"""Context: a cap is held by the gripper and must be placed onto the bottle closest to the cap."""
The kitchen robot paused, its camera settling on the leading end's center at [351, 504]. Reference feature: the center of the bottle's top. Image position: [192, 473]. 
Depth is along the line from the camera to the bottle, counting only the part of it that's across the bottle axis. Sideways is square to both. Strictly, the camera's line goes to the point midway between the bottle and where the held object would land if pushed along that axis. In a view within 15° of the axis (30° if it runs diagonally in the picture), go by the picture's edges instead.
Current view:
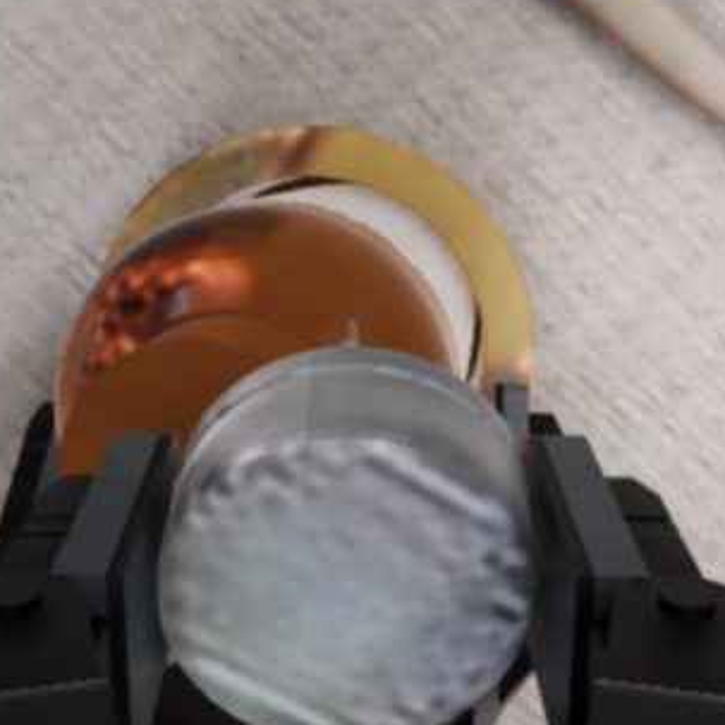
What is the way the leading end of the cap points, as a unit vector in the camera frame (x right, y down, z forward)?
[-0.03, -0.43, 0.90]

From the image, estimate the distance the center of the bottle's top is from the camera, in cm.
17.2 cm

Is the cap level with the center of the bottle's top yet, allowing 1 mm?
no

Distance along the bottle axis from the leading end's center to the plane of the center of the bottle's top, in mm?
11.9 mm

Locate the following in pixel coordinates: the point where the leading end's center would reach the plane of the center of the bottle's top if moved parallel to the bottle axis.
[359, 480]

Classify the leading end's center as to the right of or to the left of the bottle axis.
right

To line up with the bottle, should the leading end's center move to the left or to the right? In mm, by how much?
left, 18.4 mm

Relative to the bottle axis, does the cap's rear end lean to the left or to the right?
right

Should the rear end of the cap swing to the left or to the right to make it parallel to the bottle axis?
left

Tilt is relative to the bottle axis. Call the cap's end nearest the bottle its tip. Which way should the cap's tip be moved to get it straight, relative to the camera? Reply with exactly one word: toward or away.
away

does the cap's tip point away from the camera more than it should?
no

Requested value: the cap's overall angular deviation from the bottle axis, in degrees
18 deg
